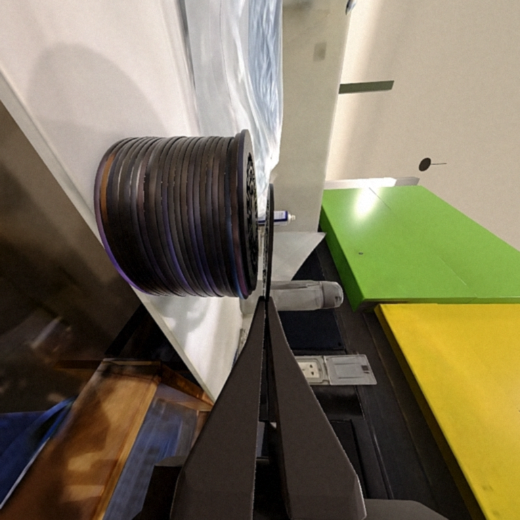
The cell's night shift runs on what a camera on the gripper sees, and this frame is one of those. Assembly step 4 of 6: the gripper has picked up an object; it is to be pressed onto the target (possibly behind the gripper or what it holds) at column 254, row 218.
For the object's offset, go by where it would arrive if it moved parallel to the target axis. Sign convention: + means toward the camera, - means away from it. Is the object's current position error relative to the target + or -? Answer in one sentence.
The error is -.
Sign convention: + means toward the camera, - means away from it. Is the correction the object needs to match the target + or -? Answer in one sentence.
The correction is +.
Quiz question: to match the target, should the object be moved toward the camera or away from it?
Toward it
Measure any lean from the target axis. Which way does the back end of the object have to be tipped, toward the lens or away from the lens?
Toward the lens
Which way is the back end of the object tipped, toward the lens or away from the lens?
Away from the lens
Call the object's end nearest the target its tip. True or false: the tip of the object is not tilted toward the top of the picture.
False
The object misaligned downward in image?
Yes
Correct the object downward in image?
No
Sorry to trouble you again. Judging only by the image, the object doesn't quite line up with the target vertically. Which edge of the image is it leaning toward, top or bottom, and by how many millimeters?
Bottom, 24 mm
